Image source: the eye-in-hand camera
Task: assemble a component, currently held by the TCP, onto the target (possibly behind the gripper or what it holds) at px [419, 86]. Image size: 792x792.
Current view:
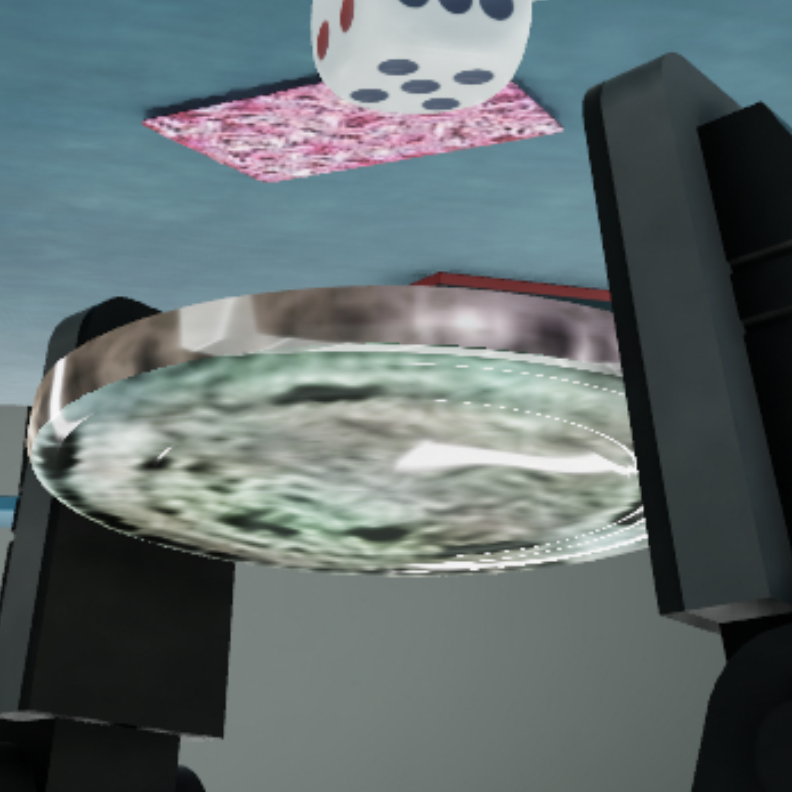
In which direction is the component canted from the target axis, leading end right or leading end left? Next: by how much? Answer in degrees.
1° right
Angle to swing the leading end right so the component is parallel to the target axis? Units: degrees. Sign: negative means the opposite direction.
-1
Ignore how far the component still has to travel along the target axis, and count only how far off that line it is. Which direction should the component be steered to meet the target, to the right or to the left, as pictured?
It should be steered to the right.
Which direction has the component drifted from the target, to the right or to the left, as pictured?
It has drifted to the left.
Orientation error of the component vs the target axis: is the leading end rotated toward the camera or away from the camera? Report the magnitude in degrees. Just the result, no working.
14° away
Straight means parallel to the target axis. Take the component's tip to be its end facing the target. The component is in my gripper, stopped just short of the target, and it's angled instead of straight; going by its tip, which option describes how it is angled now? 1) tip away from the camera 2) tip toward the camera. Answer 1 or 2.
1
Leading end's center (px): (391, 441)
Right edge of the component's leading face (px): (751, 442)
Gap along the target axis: 0.0321 m
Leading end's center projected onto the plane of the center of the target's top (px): (383, 86)
